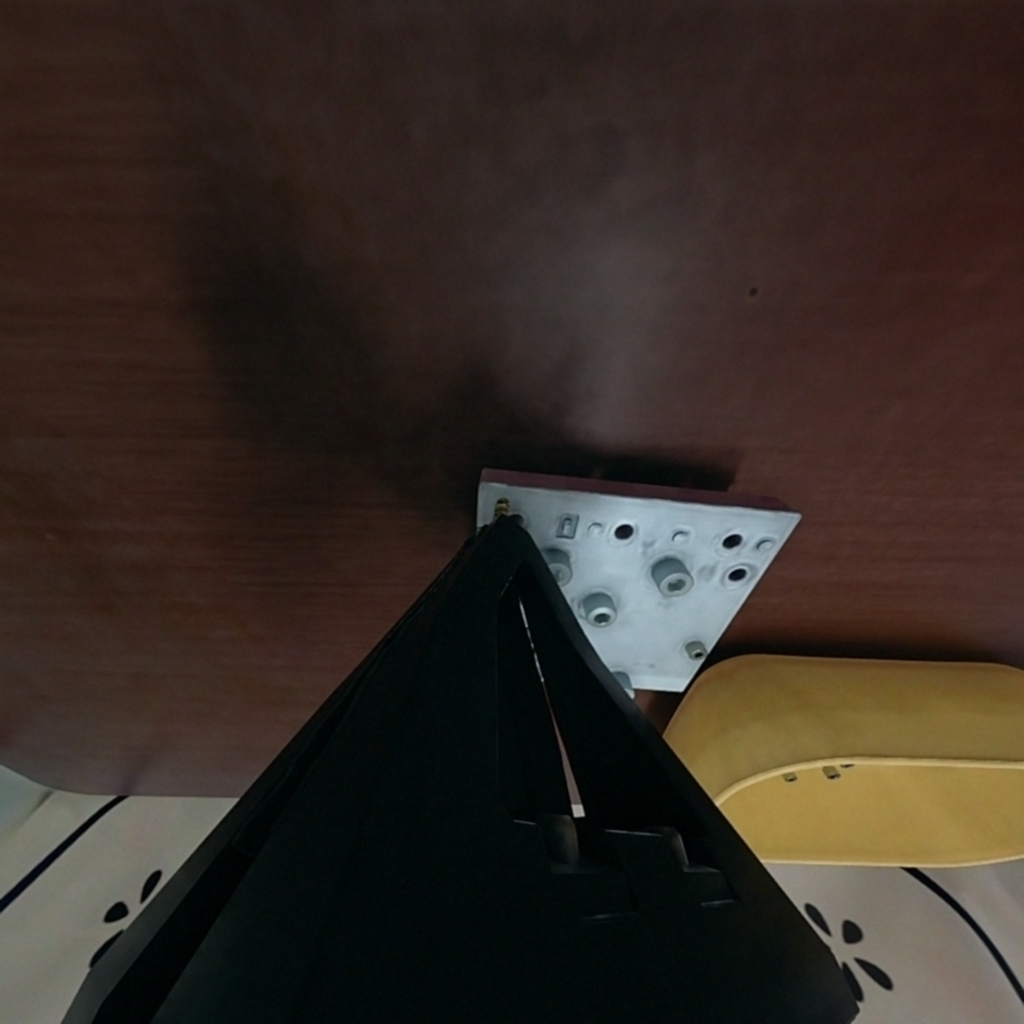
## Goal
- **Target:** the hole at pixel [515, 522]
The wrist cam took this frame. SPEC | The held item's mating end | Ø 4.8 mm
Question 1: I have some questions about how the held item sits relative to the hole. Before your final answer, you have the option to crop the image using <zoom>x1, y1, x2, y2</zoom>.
<zoom>450, 440, 570, 560</zoom>
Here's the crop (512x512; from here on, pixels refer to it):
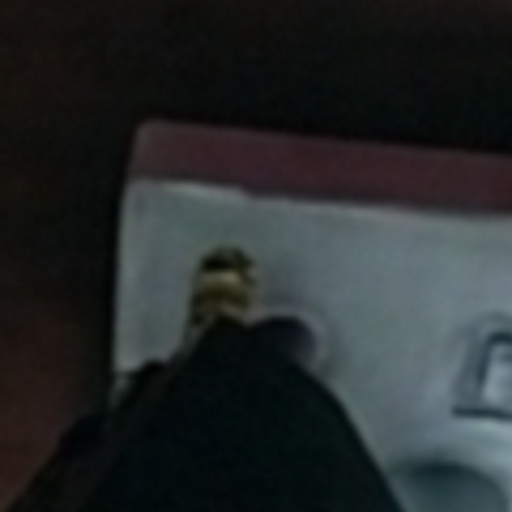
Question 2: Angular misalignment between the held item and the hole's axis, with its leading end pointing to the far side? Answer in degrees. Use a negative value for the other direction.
-5
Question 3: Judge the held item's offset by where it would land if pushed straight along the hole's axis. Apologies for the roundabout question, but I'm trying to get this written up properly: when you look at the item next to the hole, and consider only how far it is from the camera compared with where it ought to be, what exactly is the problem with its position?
It's too close to the camera
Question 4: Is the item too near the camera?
Yes
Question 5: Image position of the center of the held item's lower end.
(226, 264)
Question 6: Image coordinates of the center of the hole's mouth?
(279, 351)
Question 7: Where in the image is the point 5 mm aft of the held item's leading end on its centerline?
(220, 301)
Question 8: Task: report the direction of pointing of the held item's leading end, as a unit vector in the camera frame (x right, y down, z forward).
[0.06, -0.59, 0.80]
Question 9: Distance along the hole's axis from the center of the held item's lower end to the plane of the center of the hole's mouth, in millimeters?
0.8 mm
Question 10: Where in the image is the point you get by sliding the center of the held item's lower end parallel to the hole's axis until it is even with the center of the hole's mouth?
(226, 259)
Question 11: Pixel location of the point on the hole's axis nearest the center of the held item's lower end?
(279, 356)
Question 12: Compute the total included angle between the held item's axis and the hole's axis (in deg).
6°
